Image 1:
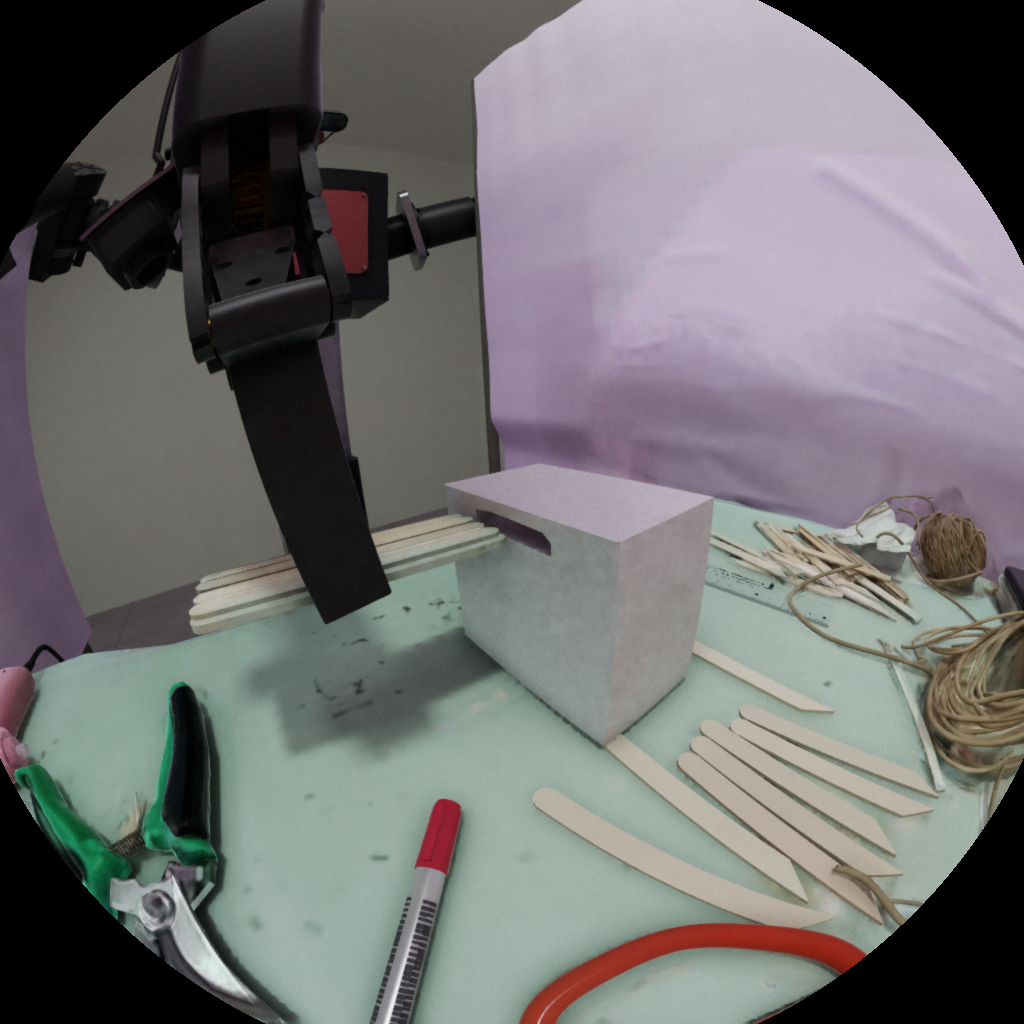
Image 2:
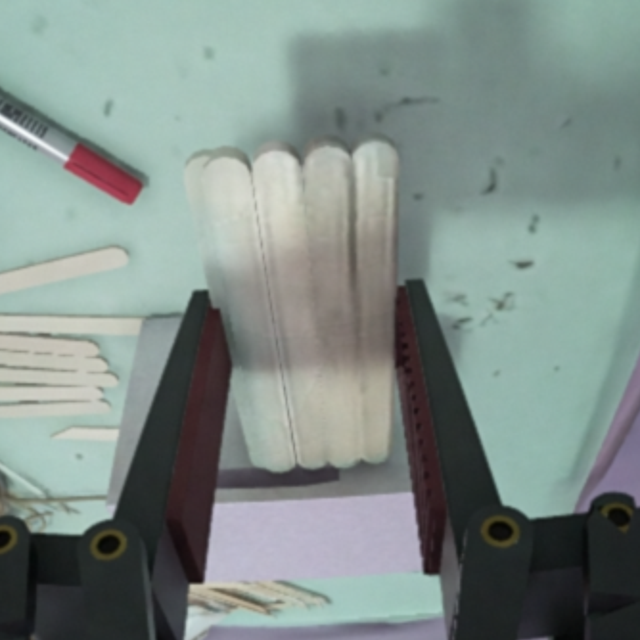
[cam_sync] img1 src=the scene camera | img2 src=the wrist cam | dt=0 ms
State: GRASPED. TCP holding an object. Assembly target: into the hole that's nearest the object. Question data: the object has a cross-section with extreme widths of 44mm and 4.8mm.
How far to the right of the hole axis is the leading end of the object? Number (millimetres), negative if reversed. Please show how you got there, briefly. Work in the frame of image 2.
Leading end at (322, 463), hole at (264, 477)
Gap along the axis ≈ 1.5 mm
Pushed straight in, it lands at (323, 466)
Its miss has a component of 59.7 px right
Scale that way ≈ 3.15 px/mm
Offset = 59.7 / 3.15 = 19.0 mm
Final answer: 19.0

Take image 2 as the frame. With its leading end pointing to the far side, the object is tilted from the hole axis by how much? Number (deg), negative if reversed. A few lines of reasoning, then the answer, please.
If it were straight, the object would be seen about 34° from end-on
It's seen about 33° from end-on
Its tail end leans 34 - 33 = 1° to the near side, so its leading end points to the far side
Final answer: 1

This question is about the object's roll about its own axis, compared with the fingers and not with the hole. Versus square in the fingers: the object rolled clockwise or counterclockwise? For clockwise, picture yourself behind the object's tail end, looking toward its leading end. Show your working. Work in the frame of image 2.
Across its leading end, its midline runs from (259, 468) to (386, 457)
Square in the fingers, that would run from (259, 466) to (386, 460)
So it's rolled about 3° counterclockwise
Final answer: counterclockwise
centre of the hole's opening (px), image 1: (509, 528)
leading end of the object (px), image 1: (480, 525)
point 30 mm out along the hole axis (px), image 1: (437, 551)
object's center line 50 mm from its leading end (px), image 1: (363, 557)
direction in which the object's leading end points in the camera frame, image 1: [0.81, -0.21, 0.55]
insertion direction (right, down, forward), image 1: [0.81, -0.23, 0.54]
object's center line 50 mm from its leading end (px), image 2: (311, 359)
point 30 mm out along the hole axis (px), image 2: (250, 420)
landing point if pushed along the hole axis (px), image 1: (483, 524)

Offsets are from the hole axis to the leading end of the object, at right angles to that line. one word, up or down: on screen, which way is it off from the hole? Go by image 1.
up

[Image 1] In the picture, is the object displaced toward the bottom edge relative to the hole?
No
